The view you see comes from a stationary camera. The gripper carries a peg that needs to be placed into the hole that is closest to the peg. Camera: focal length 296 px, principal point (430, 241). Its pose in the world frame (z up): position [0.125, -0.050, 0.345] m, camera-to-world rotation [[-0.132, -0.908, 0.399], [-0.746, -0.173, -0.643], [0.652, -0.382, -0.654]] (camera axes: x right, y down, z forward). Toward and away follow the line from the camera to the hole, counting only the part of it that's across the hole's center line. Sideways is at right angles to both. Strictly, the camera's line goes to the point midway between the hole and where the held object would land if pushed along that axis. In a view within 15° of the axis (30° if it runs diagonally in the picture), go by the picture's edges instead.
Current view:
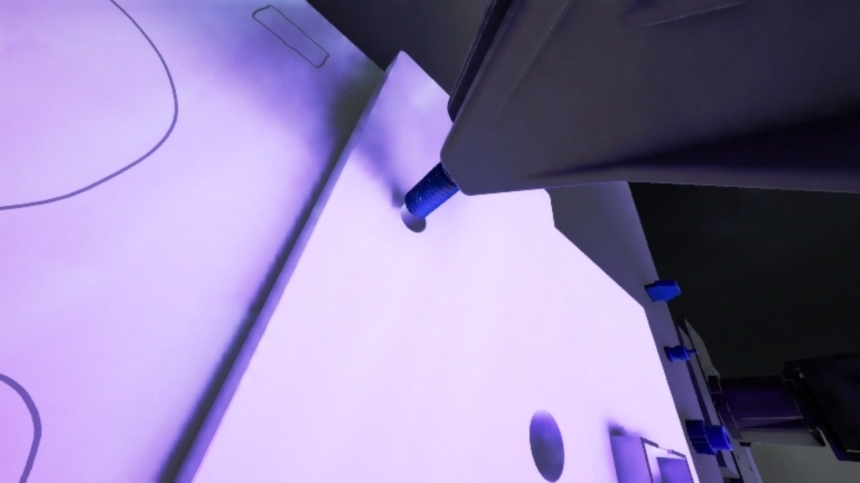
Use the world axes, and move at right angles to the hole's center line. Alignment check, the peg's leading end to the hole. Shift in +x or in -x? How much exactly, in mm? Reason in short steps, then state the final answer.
Move down in the image ≈ 2.3 mm, along [-0.76, -0.65, 0.00]
Move away from the camera ≈ 2.3 mm, along [0.65, -0.76, 0.00]
x: 2.3 × -0.76 + 2.3 × 0.65 = -0.3 mm
=> 0.3 mm -x
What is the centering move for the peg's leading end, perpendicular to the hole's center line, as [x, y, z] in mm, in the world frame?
[-0.2, -3.3, 0.0]
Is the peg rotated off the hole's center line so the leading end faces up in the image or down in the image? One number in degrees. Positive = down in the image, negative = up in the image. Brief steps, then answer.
Leading end at (416, 205)
10 mm back along its center line: (439, 184)
If it were straight, that would be at (442, 186)
The difference has a component of 2.4 px up in the image
At about 4.21 px/mm, that's 2.4 / 4.21 = 0.6 mm
Its back end leans asin(0.6 / 10) = 3° that way, so its leading end points down in the image
=> 3
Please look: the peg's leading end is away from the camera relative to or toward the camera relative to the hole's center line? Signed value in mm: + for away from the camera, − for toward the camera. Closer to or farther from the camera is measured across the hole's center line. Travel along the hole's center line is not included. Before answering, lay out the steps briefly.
Leading end at (416, 205), hole at (413, 217)
Gap along the axis ≈ 5.2 mm
Pushed straight in, it lands at (404, 214)
Its miss has a component of 5.6 px toward the camera
Scale that way ≈ 2.39 px/mm
Offset = 5.6 / 2.39 = 2.3 mm
=> -2.3
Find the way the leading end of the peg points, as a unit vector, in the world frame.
[-0.01, -0.07, -1.00]
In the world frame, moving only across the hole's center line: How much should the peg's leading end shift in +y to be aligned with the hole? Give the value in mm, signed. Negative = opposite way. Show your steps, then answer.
Move down in the image ≈ 2.3 mm, along [-0.76, -0.65, 0.00]
Move away from the camera ≈ 2.3 mm, along [0.65, -0.76, 0.00]
y: 2.3 × -0.65 + 2.3 × -0.76 = -3.2 mm
=> -3.2
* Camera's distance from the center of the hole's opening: 8.3 cm
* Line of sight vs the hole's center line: 49°
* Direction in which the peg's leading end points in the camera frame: [-0.59, 0.40, 0.69]
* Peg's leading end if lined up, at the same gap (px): (425, 209)
